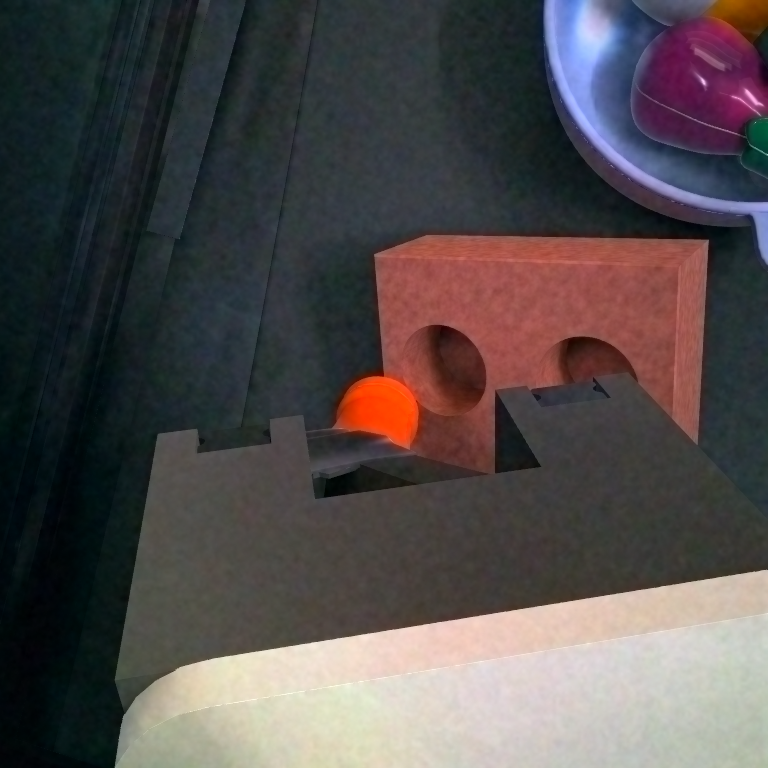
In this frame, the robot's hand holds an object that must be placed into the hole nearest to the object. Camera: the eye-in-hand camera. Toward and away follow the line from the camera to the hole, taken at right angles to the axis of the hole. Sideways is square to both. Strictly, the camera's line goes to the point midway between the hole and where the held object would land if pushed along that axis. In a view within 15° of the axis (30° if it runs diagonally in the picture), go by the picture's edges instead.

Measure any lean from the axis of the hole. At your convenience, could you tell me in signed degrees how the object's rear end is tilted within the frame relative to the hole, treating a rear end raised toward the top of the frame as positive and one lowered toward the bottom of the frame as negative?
-19°
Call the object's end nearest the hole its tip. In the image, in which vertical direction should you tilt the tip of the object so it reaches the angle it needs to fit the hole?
Down
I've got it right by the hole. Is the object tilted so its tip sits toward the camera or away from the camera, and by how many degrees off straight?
Tip away from the camera, 14°
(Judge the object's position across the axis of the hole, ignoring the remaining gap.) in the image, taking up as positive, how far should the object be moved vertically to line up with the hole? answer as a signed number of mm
-0.7 mm
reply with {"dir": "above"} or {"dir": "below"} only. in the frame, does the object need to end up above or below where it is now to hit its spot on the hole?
{"dir": "below"}
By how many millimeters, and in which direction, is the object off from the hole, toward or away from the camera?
1.6 mm toward the camera
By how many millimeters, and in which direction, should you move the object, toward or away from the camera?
1.6 mm away from the camera
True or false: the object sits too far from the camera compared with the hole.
False
